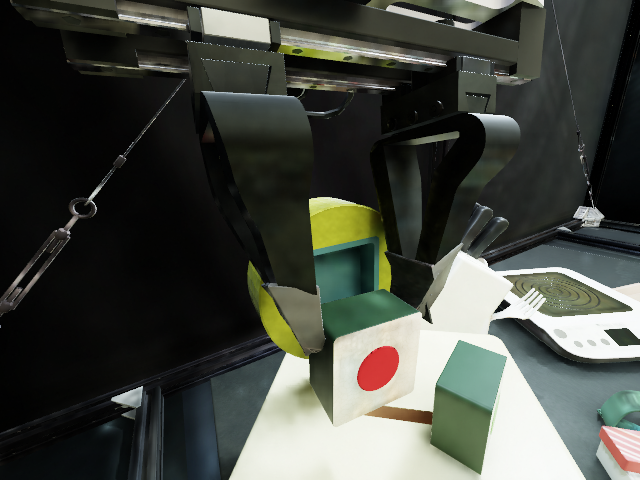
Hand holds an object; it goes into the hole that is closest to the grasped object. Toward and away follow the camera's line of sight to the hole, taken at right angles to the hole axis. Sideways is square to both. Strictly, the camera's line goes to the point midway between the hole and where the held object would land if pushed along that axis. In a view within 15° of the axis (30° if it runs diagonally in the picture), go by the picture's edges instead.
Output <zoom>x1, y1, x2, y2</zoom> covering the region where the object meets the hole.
<zoom>250, 220, 470, 440</zoom>
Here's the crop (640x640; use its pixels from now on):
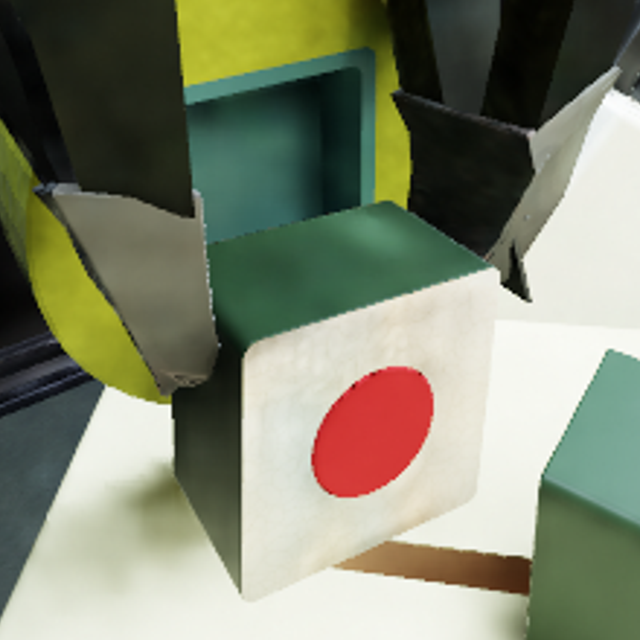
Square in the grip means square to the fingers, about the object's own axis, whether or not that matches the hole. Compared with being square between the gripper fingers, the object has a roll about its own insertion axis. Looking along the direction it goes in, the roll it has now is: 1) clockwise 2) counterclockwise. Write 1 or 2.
1
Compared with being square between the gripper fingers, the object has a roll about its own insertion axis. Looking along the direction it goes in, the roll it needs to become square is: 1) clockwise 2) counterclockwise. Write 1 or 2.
2
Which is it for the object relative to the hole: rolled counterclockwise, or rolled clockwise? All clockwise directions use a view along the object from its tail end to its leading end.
clockwise
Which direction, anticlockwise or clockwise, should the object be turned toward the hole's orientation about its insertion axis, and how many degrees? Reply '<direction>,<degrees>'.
anticlockwise,3.2
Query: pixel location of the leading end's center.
x=285, y=335
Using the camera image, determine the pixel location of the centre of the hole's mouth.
x=267, y=194
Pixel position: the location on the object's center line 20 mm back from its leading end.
x=368, y=425
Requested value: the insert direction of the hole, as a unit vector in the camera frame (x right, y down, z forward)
[-0.43, -0.26, 0.86]
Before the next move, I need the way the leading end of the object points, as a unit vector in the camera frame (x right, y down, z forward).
[-0.43, -0.25, 0.87]
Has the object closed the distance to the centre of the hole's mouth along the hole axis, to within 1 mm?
no
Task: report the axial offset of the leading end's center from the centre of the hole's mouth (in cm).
2.16 cm
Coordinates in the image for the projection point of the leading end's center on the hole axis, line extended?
x=340, y=254
